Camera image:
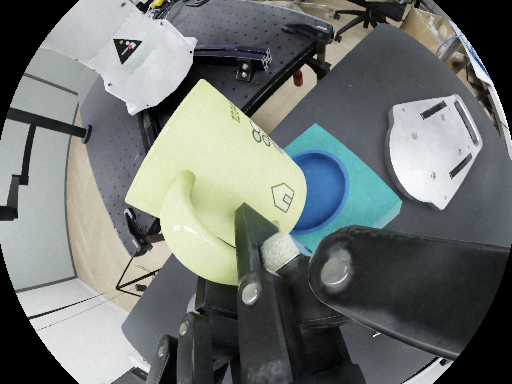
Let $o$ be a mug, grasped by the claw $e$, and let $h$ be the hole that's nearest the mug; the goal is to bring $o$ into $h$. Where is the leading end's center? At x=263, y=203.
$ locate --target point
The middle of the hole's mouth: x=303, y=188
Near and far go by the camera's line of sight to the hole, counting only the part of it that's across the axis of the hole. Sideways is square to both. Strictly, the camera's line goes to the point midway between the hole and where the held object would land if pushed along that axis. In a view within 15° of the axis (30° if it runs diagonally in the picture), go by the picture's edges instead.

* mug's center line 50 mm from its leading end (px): x=215, y=173
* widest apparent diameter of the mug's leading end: 100 px
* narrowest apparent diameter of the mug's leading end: 66 px
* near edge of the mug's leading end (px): x=289, y=234
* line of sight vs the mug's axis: 50°
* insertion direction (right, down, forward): [0.59, 0.42, 0.68]
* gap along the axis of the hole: 36.9 mm
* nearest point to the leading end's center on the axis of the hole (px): x=285, y=169
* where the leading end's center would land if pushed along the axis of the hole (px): x=284, y=217
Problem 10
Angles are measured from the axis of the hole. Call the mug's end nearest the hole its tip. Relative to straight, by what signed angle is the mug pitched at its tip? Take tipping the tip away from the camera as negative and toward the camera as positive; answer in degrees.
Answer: +7°
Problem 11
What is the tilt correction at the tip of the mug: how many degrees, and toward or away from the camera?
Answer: 7° away from the camera
